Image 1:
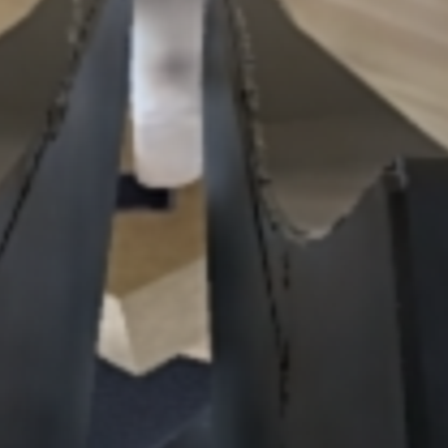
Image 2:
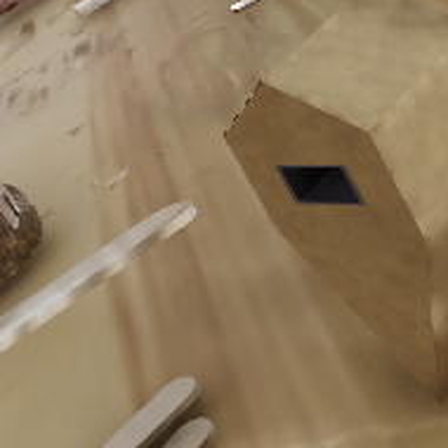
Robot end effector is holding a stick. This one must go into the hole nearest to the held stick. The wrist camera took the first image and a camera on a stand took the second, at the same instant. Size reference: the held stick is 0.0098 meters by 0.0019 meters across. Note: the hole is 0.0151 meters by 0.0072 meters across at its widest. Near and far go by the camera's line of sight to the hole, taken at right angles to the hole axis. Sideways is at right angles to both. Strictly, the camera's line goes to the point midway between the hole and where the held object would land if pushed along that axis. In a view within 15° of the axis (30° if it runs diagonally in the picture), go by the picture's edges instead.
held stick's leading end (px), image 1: (168, 183)
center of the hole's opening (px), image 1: (123, 192)
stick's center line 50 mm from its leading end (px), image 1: (167, 10)
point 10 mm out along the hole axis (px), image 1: (117, 160)
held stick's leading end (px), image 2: (189, 205)
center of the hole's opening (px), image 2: (319, 185)
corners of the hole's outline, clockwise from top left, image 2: (279, 167), (341, 167), (360, 203), (298, 201)
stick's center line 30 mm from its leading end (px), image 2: (30, 313)
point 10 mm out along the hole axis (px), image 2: (282, 223)
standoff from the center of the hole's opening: 0.0175 m
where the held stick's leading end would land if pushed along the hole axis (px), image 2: (257, 140)
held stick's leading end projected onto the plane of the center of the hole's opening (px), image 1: (177, 237)

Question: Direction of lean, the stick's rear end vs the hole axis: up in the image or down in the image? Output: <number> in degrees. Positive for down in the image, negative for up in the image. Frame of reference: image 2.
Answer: -8.3

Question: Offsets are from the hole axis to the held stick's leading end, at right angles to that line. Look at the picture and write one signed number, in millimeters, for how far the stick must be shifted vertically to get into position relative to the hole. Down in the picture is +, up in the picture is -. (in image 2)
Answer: +12.4 mm

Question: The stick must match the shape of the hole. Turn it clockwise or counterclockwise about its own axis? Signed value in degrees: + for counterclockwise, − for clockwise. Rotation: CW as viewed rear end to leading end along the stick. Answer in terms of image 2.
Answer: -6.0

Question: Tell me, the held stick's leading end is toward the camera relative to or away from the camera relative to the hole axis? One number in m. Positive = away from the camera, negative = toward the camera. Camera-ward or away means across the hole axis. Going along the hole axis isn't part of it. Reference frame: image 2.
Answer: +0.0039

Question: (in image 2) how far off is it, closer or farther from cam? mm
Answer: farther, 3.9 mm
